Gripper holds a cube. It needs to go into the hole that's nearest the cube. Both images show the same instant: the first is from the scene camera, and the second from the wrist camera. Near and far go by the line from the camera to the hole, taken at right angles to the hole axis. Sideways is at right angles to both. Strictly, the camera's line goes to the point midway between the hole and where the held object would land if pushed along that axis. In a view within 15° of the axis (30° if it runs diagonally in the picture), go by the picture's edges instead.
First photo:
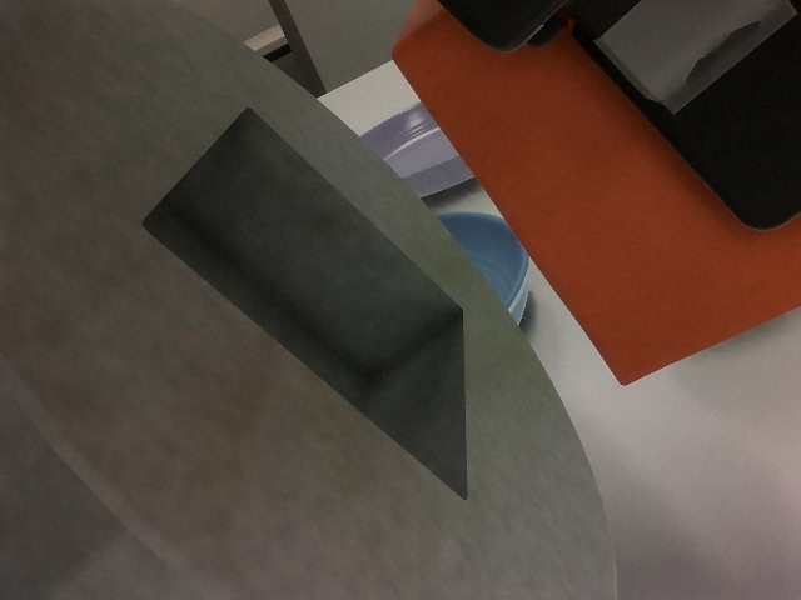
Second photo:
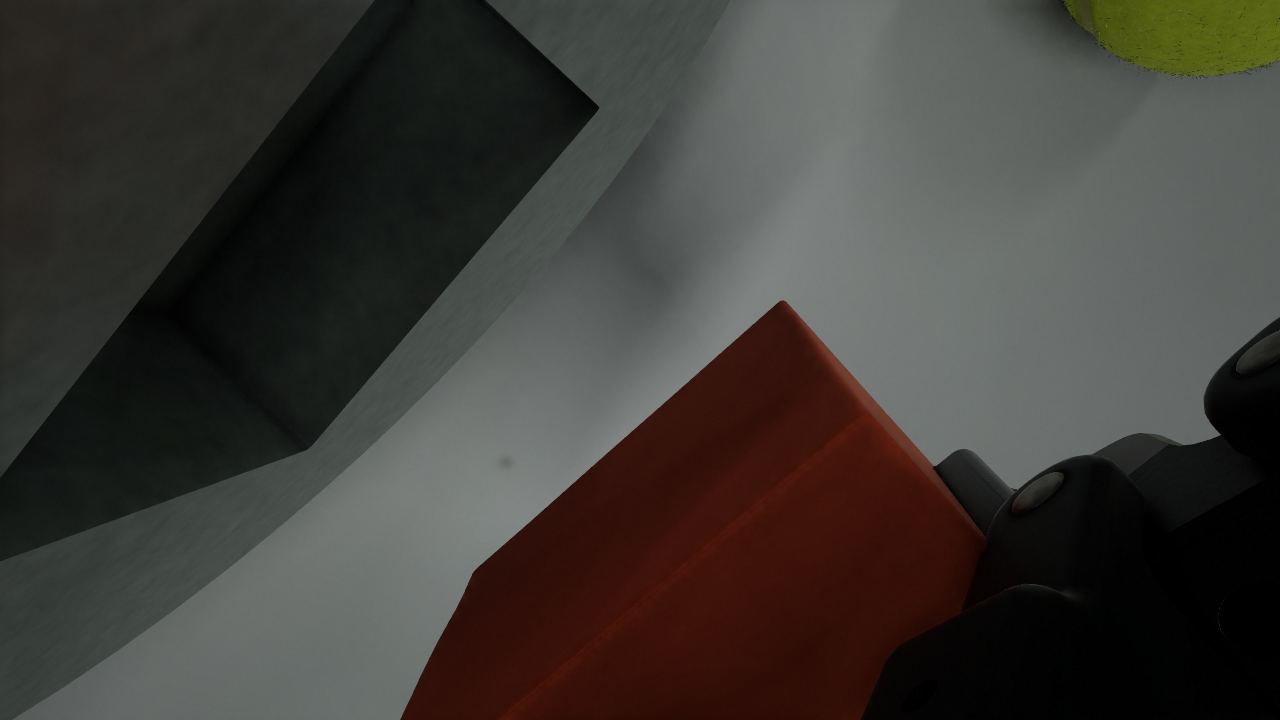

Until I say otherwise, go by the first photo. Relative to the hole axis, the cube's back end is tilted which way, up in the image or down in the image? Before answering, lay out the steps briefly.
Leading end at (516, 156)
10 mm back along its center line: (567, 125)
If it were straight, that would be at (561, 116)
The difference has a component of 10.7 px down in the image
At about 6.02 px/mm, that's 10.7 / 6.02 = 1.8 mm
Its back end leans asin(1.8 / 10) = 10° that way, so its leading end points up in the image
Final answer: Down
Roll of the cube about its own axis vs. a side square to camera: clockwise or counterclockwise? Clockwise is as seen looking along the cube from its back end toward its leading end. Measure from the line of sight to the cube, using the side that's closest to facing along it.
Counterclockwise
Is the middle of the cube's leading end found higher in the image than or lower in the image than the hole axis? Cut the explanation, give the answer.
Lower
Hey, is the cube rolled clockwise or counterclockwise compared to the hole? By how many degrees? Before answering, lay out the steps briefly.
Across its leading end, its midline runs from (412, 2) to (604, 287)
Matched to the hole, that would run from (412, 2) to (604, 288)
So it's rolled about 1° counterclockwise
Final answer: Counterclockwise, 1 degree
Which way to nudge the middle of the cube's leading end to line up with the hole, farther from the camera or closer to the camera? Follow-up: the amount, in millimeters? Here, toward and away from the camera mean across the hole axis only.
Closer, 1.0 mm
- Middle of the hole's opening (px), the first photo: (343, 277)
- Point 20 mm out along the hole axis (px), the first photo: (420, 208)
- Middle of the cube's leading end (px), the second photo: (604, 517)
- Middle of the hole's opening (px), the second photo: (344, 287)
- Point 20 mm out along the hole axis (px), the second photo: (475, 410)
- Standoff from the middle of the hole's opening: 38.4 mm
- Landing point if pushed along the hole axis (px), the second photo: (361, 288)
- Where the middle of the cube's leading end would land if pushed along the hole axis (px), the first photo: (360, 293)
